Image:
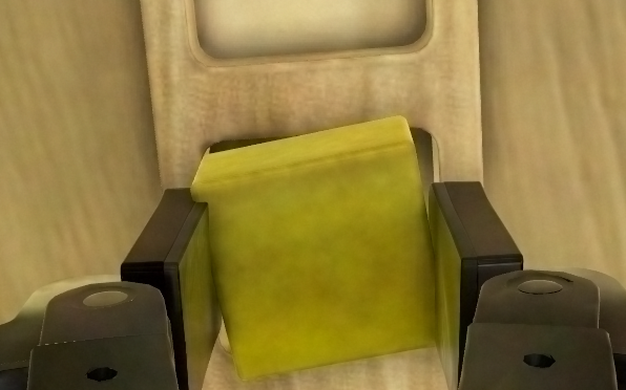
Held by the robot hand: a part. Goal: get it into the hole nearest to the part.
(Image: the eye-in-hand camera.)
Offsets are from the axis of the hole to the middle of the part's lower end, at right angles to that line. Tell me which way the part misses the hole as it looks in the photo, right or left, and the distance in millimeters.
Left, 0.6 millimeters

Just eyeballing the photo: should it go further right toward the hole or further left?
It should go further right.

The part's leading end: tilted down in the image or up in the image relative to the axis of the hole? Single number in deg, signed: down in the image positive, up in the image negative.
-4

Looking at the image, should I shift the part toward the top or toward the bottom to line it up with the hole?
Shift it toward the bottom of the image.

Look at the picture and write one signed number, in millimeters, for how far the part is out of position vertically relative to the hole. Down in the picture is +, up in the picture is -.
-7.2 mm

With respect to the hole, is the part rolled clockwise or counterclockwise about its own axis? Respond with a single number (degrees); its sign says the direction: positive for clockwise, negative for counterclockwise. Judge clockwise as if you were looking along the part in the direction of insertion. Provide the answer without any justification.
-8

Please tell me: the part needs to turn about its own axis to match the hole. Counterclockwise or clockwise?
Clockwise

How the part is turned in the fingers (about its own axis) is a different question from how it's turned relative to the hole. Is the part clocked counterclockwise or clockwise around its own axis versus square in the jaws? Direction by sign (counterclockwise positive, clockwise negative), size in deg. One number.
10

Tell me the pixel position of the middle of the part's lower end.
(322, 228)

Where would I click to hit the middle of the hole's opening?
(326, 246)

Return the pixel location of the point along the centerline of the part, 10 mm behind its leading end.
(322, 250)

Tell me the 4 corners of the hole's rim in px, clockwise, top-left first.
(199, 141), (441, 125), (448, 346), (219, 358)

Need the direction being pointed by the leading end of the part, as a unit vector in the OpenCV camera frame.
[0.03, -0.35, 0.94]

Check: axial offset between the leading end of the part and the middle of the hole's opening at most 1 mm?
No

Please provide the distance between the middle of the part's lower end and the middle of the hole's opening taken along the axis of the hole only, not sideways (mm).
15.6

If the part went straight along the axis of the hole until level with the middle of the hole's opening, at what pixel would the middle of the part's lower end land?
(323, 205)
